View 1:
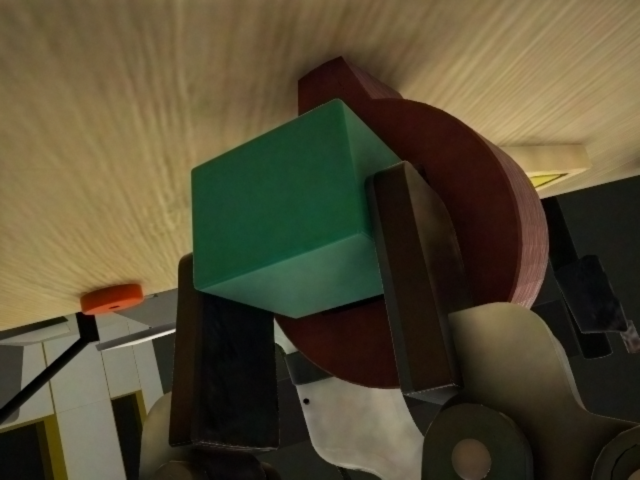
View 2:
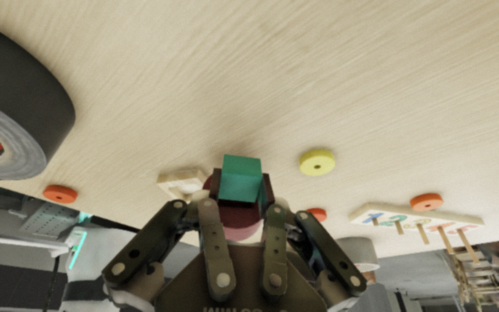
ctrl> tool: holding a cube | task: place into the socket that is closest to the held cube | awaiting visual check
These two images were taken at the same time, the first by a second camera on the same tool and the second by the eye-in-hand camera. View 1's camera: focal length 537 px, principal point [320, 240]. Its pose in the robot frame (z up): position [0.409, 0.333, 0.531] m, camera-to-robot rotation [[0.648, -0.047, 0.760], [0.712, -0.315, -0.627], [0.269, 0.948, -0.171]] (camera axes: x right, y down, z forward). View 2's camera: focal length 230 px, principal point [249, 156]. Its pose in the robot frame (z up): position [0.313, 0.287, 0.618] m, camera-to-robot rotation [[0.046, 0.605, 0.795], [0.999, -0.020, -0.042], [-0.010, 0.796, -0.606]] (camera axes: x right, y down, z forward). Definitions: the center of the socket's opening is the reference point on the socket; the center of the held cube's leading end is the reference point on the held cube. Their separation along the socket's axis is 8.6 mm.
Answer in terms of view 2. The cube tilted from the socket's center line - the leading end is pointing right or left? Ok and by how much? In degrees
Left, 1 degree

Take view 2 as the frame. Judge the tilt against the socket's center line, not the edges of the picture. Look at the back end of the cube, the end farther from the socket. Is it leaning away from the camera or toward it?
Away

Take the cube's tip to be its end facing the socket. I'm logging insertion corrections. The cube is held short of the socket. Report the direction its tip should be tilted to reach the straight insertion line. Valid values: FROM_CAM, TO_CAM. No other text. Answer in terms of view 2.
FROM_CAM

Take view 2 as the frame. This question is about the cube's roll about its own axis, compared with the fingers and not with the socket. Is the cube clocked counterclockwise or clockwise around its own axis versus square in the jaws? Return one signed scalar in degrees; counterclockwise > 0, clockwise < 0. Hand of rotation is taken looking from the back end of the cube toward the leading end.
-1

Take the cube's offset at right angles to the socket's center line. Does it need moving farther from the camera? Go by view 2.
Yes.

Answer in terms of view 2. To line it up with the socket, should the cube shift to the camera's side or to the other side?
the other side

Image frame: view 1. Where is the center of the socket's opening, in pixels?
[369, 243]

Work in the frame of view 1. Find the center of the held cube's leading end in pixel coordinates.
[352, 246]

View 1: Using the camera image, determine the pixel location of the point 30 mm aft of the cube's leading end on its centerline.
[269, 199]

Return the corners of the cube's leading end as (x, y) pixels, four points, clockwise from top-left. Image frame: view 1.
[284, 219], [413, 169], [437, 279], [294, 320]

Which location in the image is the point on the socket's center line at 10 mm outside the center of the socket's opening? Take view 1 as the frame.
[349, 242]

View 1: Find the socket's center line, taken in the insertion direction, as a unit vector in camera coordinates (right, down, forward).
[0.51, 0.01, 0.86]

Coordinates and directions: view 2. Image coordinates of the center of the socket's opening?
[236, 194]

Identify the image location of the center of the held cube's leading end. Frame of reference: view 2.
[236, 191]

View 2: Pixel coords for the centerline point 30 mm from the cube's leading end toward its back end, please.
[242, 166]

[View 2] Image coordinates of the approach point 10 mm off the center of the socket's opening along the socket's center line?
[237, 189]

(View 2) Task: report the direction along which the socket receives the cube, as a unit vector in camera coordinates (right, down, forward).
[-0.13, 0.60, 0.79]

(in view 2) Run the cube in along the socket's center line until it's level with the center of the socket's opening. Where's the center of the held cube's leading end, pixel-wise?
[236, 195]

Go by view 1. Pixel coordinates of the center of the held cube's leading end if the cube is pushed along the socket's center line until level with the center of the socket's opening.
[370, 246]
